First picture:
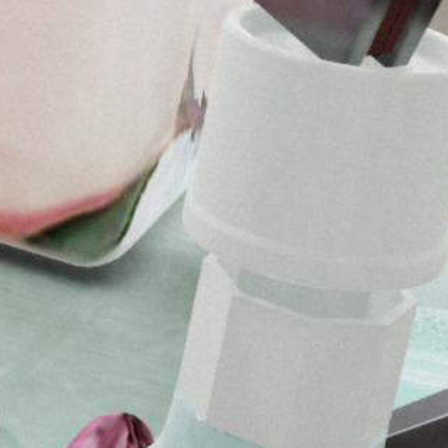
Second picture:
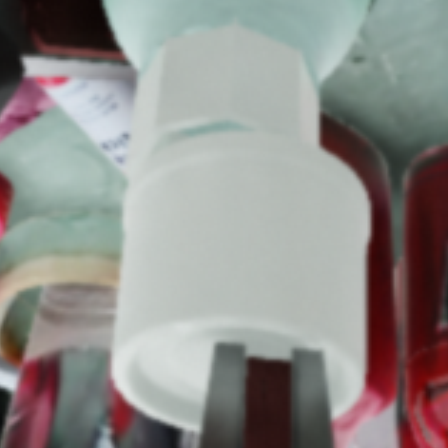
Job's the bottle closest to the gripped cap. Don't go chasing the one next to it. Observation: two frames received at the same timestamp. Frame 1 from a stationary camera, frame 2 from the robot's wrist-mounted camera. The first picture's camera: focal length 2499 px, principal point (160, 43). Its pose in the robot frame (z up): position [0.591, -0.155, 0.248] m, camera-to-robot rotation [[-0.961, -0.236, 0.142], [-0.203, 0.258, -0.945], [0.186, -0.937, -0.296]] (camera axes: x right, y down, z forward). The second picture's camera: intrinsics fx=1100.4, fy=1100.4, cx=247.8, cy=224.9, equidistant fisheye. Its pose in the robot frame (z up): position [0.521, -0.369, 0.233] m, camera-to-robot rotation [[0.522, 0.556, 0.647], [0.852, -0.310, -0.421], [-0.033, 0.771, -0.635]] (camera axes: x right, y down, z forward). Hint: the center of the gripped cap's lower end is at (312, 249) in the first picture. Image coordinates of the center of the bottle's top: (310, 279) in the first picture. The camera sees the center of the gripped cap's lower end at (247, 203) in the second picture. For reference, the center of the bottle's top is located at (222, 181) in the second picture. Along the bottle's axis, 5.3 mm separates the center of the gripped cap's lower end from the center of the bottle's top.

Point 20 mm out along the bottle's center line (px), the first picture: (345, 123)
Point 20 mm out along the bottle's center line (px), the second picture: (214, 305)
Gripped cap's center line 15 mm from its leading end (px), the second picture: (242, 303)
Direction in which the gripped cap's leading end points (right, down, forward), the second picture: [0.04, -0.81, 0.59]
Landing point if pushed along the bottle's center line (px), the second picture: (249, 173)
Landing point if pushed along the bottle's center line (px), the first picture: (303, 290)
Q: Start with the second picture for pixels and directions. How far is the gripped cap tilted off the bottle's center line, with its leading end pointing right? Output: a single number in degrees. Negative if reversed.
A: 1
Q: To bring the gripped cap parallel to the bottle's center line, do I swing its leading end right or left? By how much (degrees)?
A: Left, 1 deg
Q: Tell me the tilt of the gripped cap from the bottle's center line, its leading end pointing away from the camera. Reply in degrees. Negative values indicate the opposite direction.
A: -3
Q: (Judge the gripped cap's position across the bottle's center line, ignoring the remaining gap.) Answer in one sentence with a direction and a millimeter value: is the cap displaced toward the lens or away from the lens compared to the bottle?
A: It is displaced 1.9 mm toward the lens.
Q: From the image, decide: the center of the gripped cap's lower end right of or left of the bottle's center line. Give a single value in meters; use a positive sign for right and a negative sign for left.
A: 0.0034
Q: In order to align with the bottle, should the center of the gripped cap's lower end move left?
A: Yes
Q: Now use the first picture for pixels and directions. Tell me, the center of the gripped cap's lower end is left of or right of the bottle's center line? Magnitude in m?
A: Left, 0.0006 m
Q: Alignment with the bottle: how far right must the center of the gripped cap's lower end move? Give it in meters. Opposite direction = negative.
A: 0.0006
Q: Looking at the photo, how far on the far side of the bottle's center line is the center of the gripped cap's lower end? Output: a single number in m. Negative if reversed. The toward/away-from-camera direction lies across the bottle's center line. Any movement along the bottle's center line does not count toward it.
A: -0.0039
